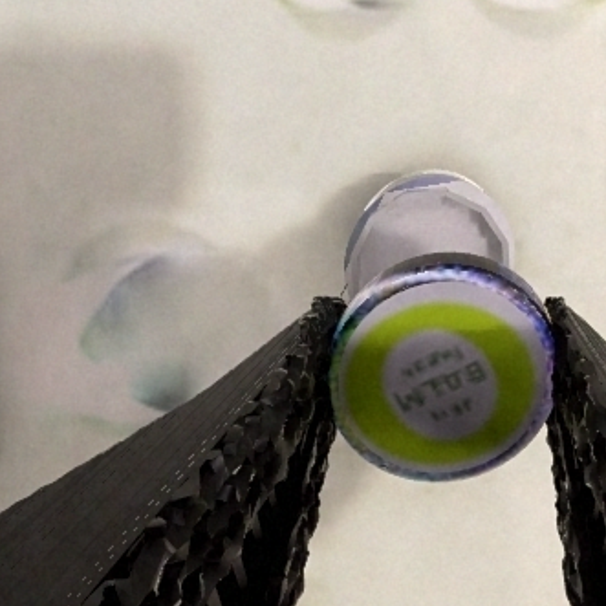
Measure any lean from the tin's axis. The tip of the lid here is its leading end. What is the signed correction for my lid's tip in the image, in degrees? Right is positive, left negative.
-6°

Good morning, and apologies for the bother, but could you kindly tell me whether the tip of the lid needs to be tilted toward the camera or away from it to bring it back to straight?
Away

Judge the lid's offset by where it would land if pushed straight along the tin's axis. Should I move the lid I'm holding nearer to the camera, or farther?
I should move it nearer.

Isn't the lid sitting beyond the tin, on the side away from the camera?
Yes

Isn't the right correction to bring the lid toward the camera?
Yes
